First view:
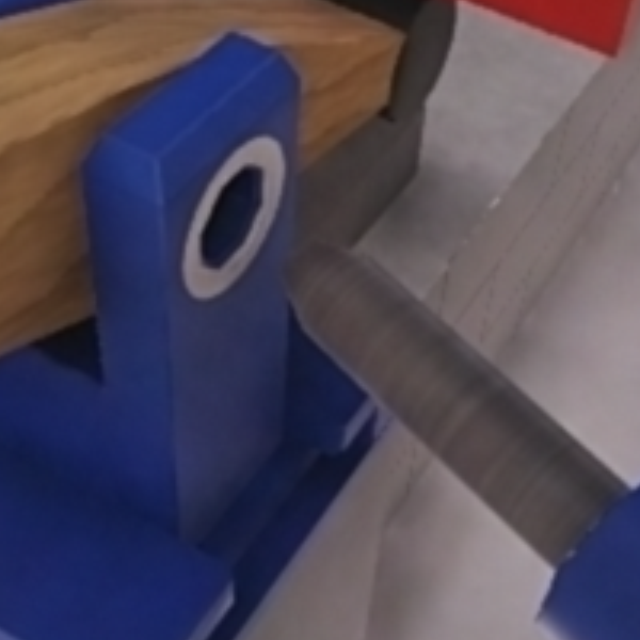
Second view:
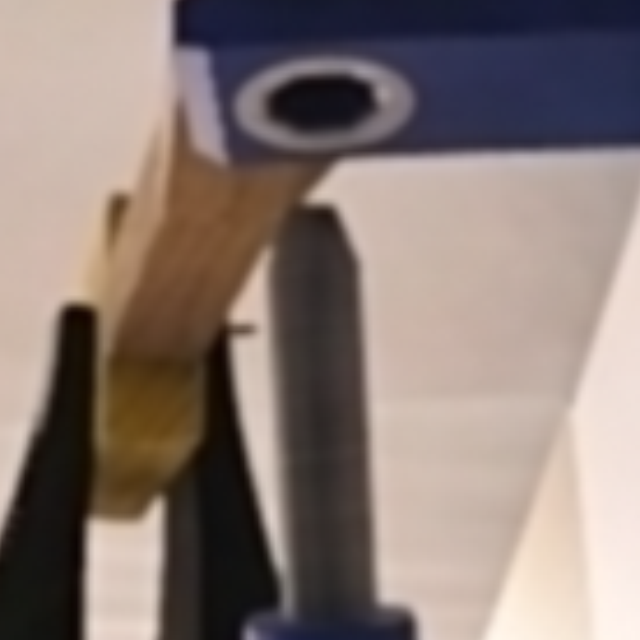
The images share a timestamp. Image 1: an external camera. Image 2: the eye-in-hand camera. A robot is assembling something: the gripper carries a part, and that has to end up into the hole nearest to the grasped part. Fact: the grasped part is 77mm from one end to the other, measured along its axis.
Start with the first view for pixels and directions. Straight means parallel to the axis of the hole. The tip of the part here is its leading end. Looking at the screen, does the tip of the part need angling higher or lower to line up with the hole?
Lower
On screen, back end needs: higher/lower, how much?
Higher, 14°
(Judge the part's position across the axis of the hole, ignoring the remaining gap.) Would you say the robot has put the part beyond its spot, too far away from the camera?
No
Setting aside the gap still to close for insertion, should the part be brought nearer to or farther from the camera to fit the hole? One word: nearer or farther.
farther
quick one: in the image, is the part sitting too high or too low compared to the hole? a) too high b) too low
b
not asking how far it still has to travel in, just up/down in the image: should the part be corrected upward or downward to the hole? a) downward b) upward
b
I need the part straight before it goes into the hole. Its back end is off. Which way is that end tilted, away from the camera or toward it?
Toward the camera.
